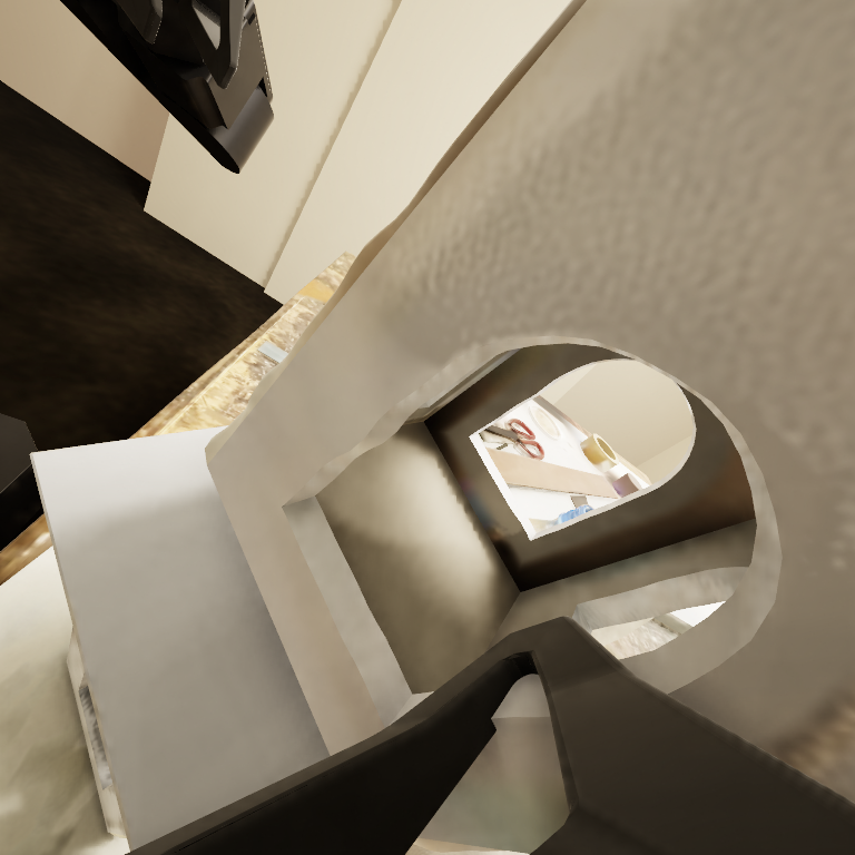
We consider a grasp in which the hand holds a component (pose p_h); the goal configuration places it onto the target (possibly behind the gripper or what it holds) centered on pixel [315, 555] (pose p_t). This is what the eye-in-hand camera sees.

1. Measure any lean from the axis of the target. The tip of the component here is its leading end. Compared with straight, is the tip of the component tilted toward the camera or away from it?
The tip is tilted 2.4° toward the camera.
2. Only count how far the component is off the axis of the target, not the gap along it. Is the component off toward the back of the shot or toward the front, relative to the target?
Toward the back
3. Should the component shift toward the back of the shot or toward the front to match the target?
Toward the front
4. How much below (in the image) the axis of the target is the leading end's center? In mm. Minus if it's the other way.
16.9
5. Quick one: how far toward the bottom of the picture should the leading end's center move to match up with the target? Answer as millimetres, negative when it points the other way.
-16.9
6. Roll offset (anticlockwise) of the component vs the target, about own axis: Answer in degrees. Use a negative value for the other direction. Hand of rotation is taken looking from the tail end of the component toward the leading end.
1.2
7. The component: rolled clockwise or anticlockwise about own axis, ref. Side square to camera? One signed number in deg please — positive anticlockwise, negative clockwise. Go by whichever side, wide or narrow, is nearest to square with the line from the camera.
5.9
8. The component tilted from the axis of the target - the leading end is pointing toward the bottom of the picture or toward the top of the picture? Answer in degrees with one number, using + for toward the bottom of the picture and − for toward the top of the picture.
-7.2
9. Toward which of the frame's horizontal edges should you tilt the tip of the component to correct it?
Toward the bottom edge
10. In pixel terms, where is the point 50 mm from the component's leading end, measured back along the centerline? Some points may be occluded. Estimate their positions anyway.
(525, 484)
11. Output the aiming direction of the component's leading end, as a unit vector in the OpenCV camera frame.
[-0.70, 0.50, 0.51]
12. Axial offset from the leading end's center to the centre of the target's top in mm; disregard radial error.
24.9 mm
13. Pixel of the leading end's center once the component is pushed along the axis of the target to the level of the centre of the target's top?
(370, 569)
